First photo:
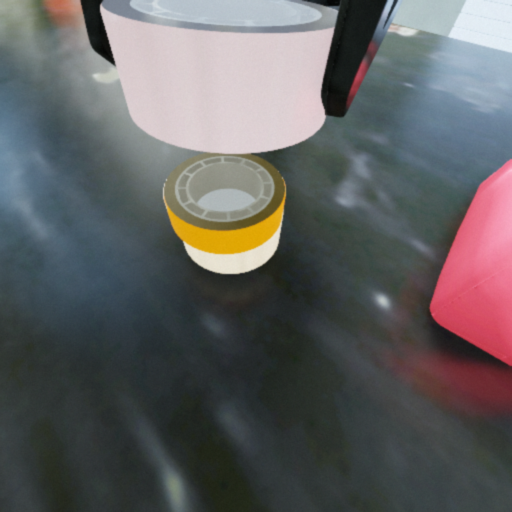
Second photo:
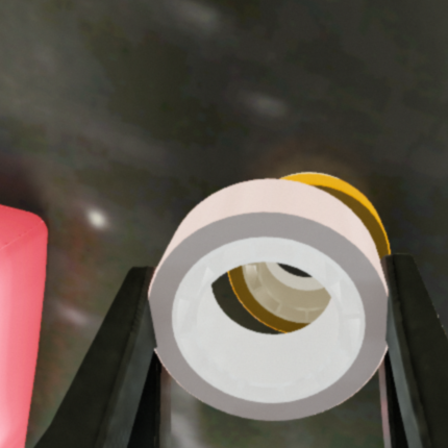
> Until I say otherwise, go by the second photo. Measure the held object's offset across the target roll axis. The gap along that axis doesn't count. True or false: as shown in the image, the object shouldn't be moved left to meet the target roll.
True
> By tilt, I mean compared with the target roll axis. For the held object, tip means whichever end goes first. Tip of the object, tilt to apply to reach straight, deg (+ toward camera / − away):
-5°
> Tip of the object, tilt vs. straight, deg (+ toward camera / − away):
5°
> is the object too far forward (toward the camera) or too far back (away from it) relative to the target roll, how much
too far forward, 7.1 mm
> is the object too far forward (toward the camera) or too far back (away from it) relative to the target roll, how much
too far forward, 7.1 mm
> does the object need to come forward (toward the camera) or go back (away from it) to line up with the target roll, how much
back, 7.1 mm
